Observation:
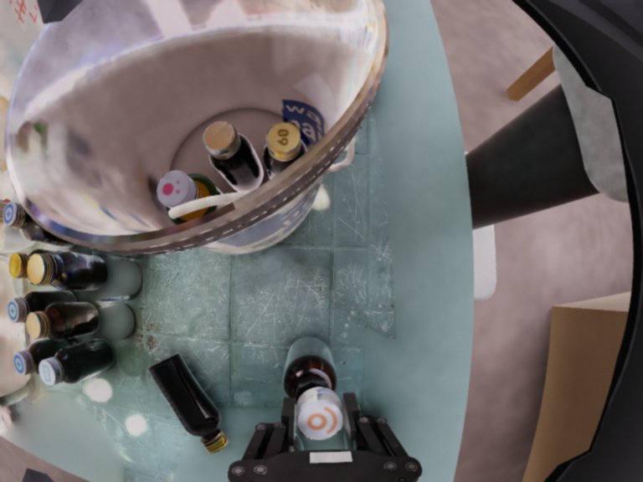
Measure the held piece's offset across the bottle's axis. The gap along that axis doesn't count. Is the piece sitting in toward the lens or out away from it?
out
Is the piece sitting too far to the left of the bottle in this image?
No
